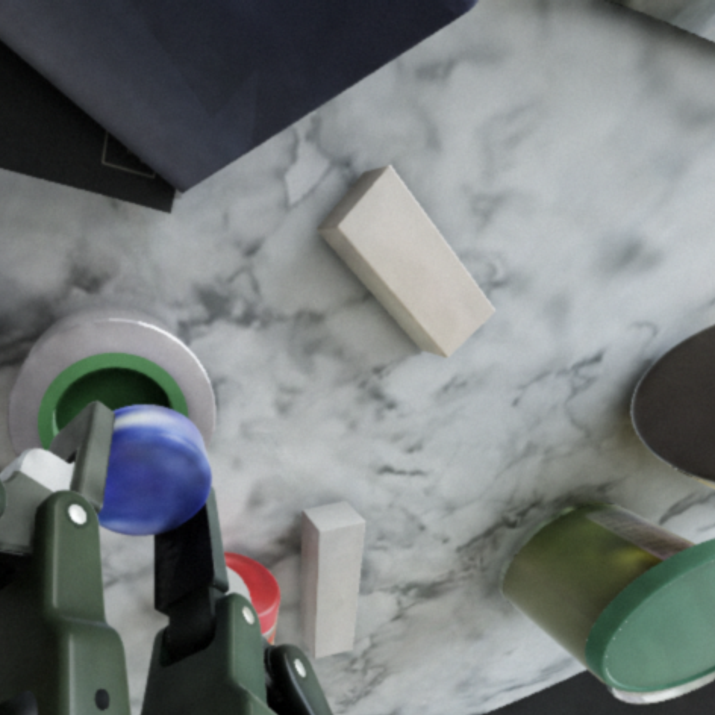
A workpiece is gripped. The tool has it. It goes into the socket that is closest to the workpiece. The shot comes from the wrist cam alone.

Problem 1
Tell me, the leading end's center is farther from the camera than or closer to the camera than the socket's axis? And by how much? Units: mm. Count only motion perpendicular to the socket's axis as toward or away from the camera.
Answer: farther, 3.6 mm
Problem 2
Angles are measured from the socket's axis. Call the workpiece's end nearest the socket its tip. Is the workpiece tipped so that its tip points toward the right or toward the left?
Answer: Its tip points toward the right.
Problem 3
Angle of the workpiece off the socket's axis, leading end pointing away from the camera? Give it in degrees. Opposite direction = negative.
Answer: -8
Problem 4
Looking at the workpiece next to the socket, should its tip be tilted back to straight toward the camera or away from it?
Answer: Its tip should be tilted back away from the camera.
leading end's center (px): (142, 457)
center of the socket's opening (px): (114, 425)
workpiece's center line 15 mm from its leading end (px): (145, 489)
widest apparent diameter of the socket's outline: 122 px
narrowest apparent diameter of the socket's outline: 110 px
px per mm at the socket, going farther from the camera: 2.6
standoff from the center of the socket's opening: 19.7 mm
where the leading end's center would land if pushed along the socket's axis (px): (135, 431)
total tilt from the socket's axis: 10°
